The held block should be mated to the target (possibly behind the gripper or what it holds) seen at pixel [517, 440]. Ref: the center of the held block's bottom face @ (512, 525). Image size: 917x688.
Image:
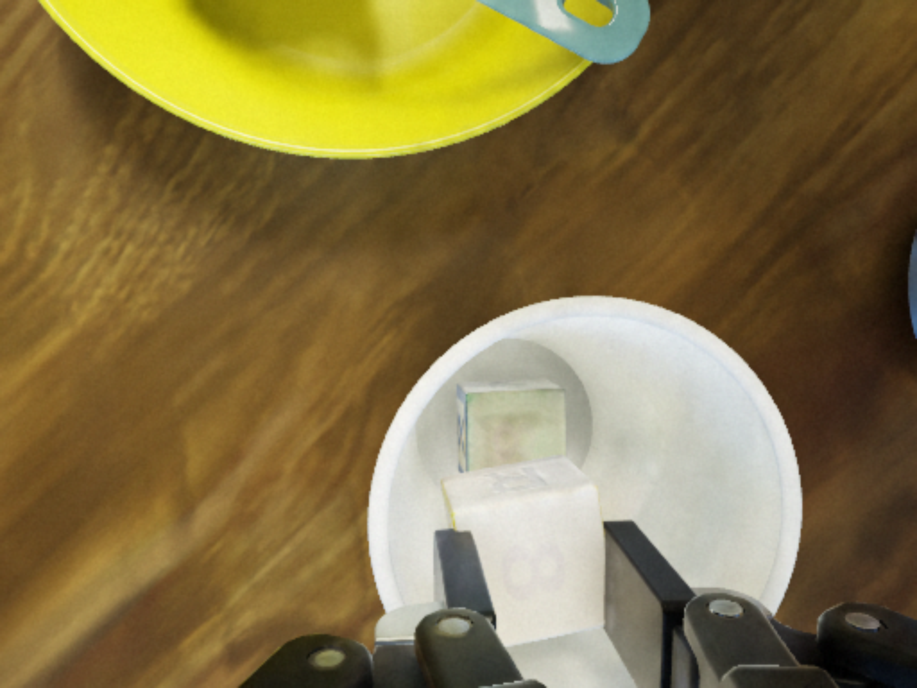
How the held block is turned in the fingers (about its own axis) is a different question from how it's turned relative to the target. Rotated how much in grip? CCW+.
+8°

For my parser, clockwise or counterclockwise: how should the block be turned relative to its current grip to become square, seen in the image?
clockwise

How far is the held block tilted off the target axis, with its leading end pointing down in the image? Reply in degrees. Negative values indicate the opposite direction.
-1

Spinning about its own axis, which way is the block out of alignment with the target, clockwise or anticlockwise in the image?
It's out anticlockwise.

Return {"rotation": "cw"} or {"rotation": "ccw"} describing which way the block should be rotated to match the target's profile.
{"rotation": "cw"}

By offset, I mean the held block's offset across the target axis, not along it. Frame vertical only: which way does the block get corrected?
Toward the top

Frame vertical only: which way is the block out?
Toward the bottom
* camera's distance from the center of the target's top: 24.6 cm
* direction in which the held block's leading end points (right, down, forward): [-0.10, -0.09, 0.99]
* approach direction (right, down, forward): [-0.11, -0.08, 0.99]

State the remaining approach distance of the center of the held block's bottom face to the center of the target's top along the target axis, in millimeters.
Unclear when looking along the axis: probably 44 to 70 mm. A side view would help.
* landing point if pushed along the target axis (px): (481, 473)
